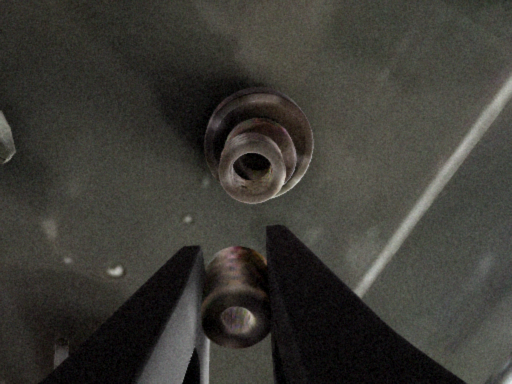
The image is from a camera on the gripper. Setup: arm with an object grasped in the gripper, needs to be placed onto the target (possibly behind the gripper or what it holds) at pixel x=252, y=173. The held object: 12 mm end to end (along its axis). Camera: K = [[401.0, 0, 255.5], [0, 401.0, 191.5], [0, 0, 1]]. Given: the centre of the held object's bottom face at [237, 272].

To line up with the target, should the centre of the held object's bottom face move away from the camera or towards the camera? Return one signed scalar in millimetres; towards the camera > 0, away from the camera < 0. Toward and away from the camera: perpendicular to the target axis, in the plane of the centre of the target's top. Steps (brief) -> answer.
Leading end at [237, 272], target at [252, 173]
Gap along the axis ≈ 30.0 mm
Pushed straight on, it lands at [238, 203]
Its miss has a component of 28.8 px away from the camera
Scale that way ≈ 3.91 px/mm
Offset = 28.8 / 3.91 = 7.4 mm
Answer: +7.4
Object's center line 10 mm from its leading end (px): [237, 311]
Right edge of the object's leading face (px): [271, 271]
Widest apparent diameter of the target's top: 68 px
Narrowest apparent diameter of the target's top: 63 px
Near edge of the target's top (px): [251, 140]
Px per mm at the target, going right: 4.3
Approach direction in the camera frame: [-0.04, -0.37, 0.93]
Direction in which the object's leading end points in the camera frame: [-0.03, -0.39, 0.92]
